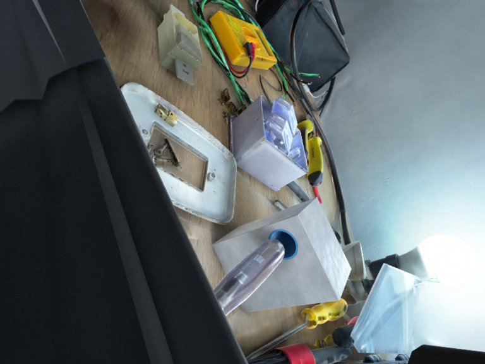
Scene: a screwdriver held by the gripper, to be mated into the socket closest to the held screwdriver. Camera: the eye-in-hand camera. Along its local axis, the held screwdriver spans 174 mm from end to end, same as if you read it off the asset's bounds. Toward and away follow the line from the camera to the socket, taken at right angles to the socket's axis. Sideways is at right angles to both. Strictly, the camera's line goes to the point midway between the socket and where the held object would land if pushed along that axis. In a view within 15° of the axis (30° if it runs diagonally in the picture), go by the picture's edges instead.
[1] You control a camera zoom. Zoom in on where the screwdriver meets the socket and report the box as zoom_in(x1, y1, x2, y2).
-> zoom_in(220, 200, 320, 300)
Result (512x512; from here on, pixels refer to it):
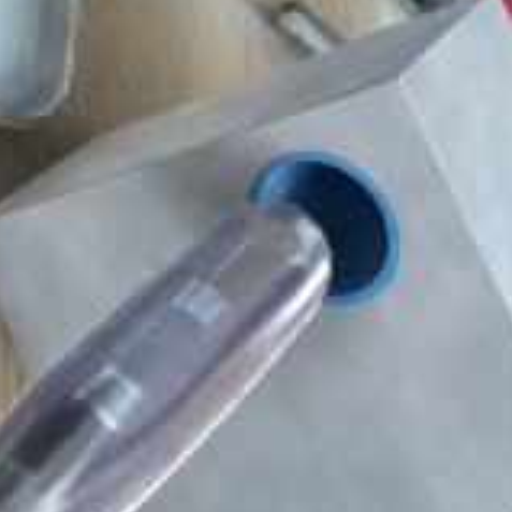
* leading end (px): (284, 246)
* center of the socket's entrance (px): (320, 228)
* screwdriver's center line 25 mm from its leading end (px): (198, 331)
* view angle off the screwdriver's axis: 35.3 degrees
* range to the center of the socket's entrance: 19.2 cm
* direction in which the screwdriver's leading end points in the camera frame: [0.52, -0.20, 0.83]
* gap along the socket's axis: 3 mm
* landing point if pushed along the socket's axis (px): (295, 236)
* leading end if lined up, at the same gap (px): (310, 239)

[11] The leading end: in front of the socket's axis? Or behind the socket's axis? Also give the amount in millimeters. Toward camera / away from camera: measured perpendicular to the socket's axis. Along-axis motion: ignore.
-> 4 mm behind

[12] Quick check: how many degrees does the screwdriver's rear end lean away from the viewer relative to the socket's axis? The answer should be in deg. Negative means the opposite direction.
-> -0.9
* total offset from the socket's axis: 4 mm
